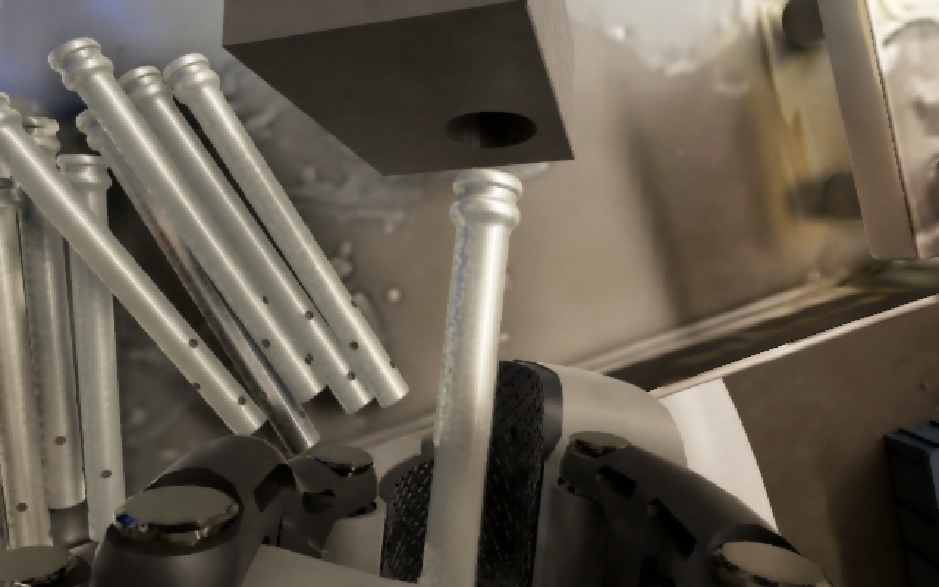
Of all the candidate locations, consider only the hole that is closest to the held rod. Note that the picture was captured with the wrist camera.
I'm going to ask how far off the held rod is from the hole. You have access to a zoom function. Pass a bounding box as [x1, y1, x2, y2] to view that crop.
[220, 60, 640, 480]
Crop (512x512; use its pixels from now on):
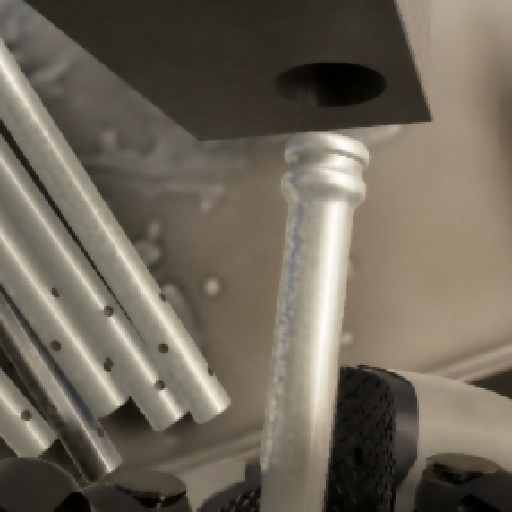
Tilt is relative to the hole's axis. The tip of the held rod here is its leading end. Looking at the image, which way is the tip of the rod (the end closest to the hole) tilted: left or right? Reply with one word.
right
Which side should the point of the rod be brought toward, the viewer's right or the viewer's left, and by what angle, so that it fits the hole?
The viewer's left, 5.8°
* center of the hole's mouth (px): (330, 86)
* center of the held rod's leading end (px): (327, 146)
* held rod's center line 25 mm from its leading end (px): (312, 286)
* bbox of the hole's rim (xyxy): [274, 62, 386, 106]
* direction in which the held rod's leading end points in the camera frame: [0.11, -0.98, 0.15]
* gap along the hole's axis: 11.3 mm
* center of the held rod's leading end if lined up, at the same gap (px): (330, 147)
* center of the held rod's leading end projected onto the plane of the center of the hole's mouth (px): (328, 84)
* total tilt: 5.8°
